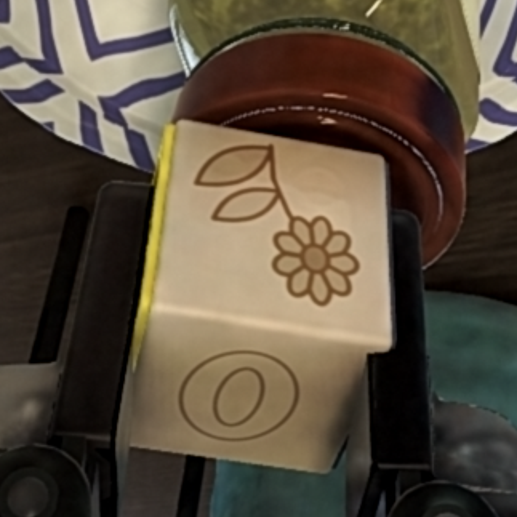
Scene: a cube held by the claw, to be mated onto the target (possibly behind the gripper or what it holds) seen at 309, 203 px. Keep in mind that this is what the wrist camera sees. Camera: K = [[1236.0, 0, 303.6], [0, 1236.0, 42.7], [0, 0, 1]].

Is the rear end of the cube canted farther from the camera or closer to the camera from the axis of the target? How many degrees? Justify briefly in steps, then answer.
If it were straight, the cube would be seen about 50° from end-on
It's seen about 49° from end-on
Its rear end leans 50 - 49 = 1° closer to the camera, so its leading end points farther from the camera
Answer: Closer, 1 degree
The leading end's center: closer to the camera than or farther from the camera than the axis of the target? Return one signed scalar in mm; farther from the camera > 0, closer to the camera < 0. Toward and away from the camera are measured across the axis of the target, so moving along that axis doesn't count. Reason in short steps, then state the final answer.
Leading end at [256, 207], target at [309, 203]
Gap along the axis ≈ 4.3 mm
Pushed straight on, it lands at [259, 183]
Its miss has a component of 12.9 px closer to the camera
Scale that way ≈ 4.63 px/mm
Offset = 12.9 / 4.63 = 2.8 mm
Answer: -2.8
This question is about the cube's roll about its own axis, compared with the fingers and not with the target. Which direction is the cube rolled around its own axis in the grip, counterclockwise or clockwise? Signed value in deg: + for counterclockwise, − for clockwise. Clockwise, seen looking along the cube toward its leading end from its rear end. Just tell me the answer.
-7
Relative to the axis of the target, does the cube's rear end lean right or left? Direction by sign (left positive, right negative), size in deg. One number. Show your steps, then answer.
Leading end at [256, 207]
20 mm back along its center line: [248, 328]
If it were straight, that would be at [236, 329]
The difference has a component of 11.4 px right
At about 7.96 px/mm, that's 11.4 / 7.96 = 1.4 mm
Its rear end leans asin(1.4 / 20) = 4° that way, so its leading end points left
Answer: -4
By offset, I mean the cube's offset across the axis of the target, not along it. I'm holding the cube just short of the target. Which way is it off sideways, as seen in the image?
Left.
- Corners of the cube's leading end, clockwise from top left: [167, 113], [389, 153], [332, 289], [134, 256]
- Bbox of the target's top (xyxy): [156, 93, 465, 296]
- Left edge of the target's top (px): [155, 182]
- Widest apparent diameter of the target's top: 310 px
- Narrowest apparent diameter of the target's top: 200 px
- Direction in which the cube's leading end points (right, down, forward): [0.02, -0.66, 0.75]
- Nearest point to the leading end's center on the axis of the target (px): [306, 227]
